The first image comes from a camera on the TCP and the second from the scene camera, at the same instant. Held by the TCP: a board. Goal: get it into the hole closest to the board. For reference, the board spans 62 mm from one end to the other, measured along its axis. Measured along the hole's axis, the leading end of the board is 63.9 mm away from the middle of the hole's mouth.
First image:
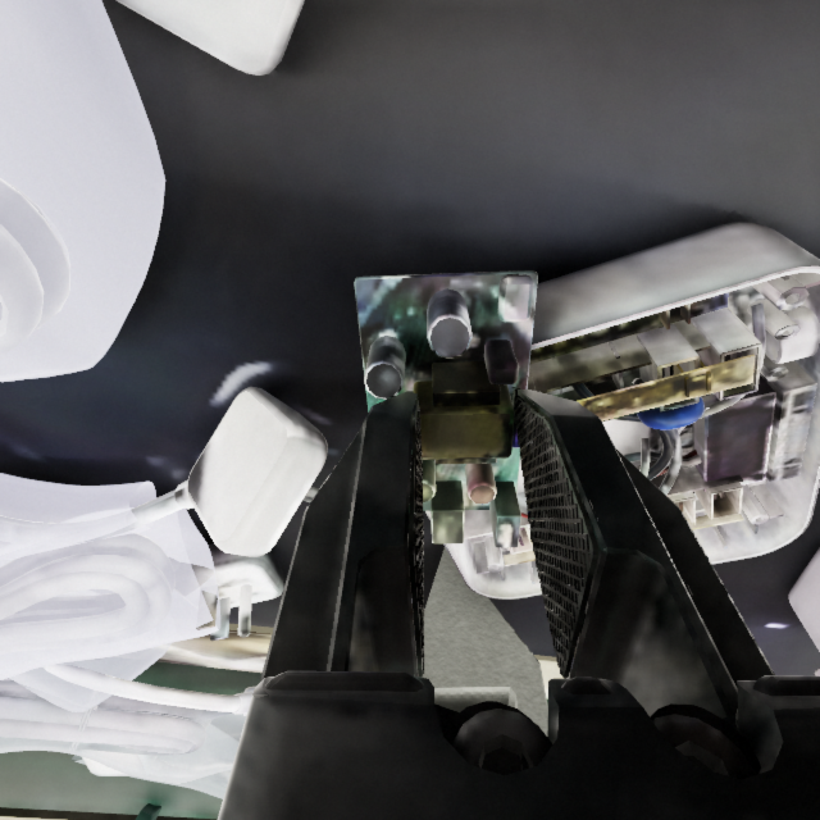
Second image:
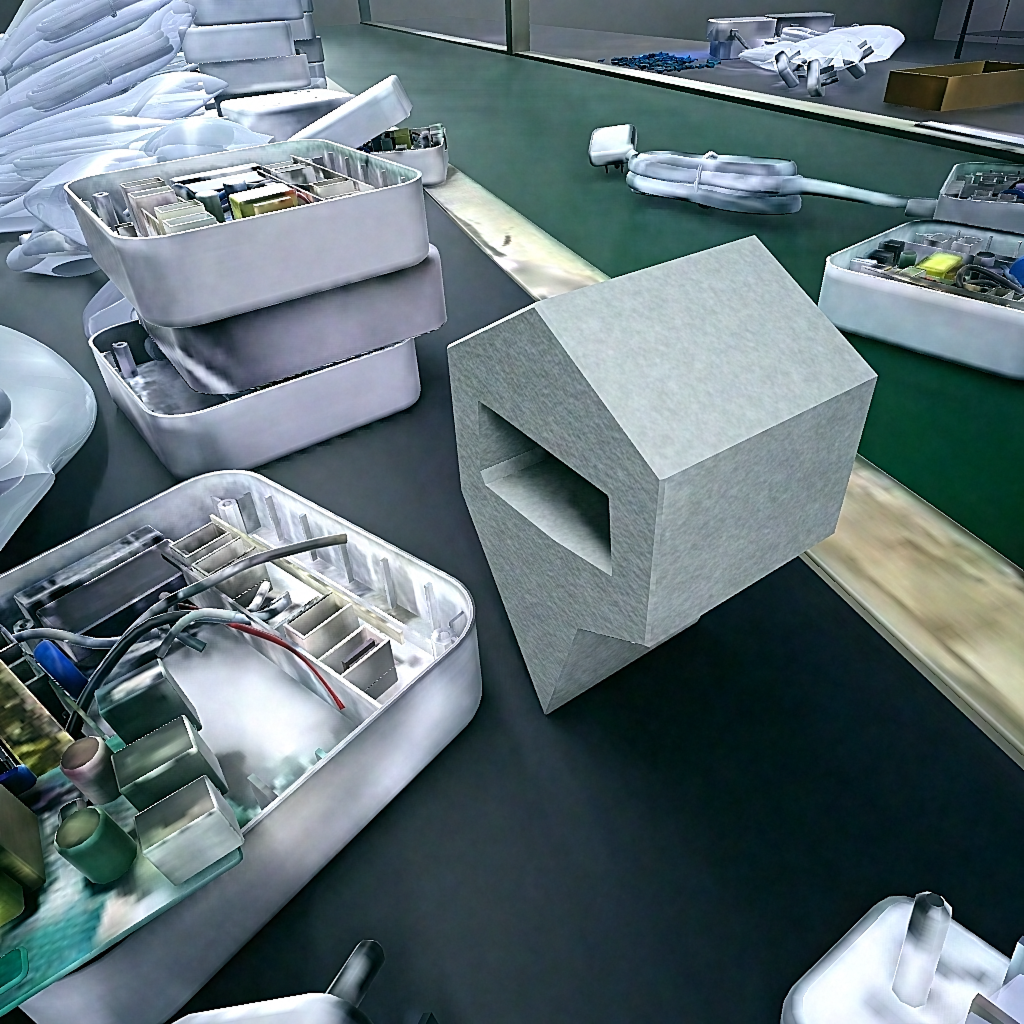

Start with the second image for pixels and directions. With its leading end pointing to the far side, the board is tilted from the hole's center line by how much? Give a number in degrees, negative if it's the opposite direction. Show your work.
If it were straight, the board would be seen about 91° from end-on
It's seen about 97° from end-on
Its tail end leans 97 - 91 = 6° to the far side, so its leading end points to the near side
Answer: -6
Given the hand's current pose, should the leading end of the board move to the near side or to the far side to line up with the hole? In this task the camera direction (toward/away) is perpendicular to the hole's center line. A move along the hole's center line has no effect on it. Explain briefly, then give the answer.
The second image: leading end at [205, 749], hole at [538, 486]
The first image: leading end at [447, 527], hole at [453, 721]
Let g be the gap along the axis, d the offset away from the second image's camera, and s the offset downward in the second image
s ≈ 15.2 mm
In the second image it looks 63.4 mm out along the axis: 0.88 g + 0.48 d - 0.03 s = 63.4
In the first image it looks 1.8 mm across the axis (right is positive): 0.73 d - 0.68 s = 1.8
Solving: g = 63.5 mm, d = 16.6 mm
Answer: Near side
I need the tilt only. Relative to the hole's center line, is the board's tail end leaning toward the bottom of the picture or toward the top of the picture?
Down
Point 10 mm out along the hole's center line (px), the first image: [452, 708]
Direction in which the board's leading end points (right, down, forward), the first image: [0.04, 0.84, 0.55]
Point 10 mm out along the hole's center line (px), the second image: [490, 507]
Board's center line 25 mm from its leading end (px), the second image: [36, 846]
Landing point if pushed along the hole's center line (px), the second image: [537, 579]
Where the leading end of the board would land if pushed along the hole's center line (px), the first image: [453, 645]
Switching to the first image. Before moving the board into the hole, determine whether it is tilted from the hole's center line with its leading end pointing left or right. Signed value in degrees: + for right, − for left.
-2
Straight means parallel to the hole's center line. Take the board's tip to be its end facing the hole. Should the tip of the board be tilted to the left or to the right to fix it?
The tip should be tilted to the right.
